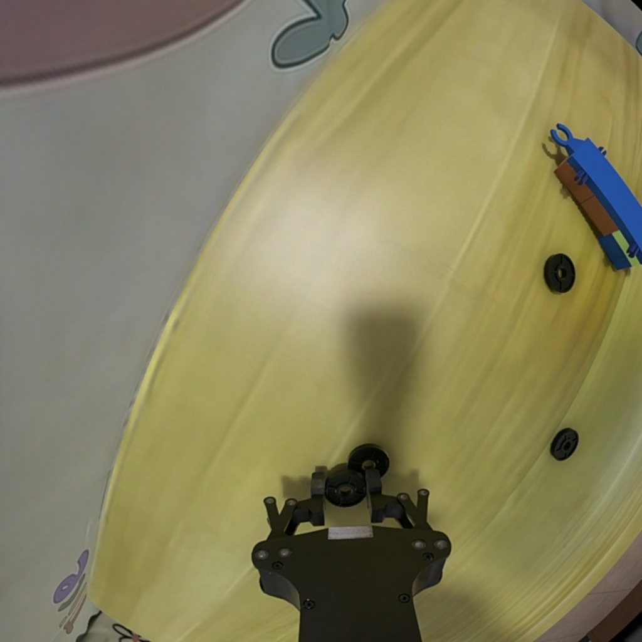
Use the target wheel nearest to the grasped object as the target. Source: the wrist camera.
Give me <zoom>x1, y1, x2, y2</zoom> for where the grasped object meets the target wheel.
<zoom>290, 390, 420, 520</zoom>
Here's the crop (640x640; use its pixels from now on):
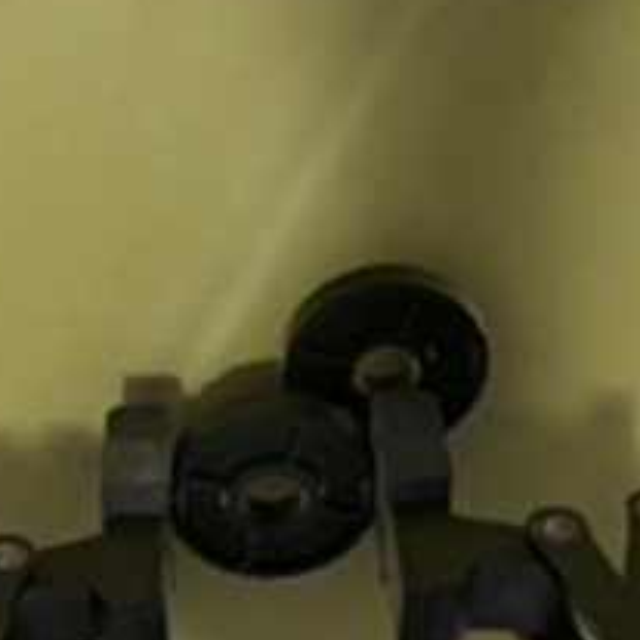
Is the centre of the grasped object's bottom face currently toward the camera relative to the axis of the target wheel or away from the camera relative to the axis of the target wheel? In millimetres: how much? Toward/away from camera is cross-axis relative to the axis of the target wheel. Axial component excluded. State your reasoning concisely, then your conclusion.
Leading end at (271, 474), target wheel at (386, 373)
Gap along the axis ≈ 5.9 mm
Pushed straight on, it lands at (270, 450)
Its miss has a component of 60.6 px away from the camera
Scale that way ≈ 6.25 px/mm
Offset = 60.6 / 6.25 = 9.7 mm
=> Away, 9.7 mm
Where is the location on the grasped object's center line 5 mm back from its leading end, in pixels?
(273, 496)
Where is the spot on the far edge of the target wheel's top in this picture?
(395, 457)
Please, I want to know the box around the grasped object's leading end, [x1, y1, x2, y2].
[165, 388, 376, 555]
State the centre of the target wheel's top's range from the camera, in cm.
20.7 cm
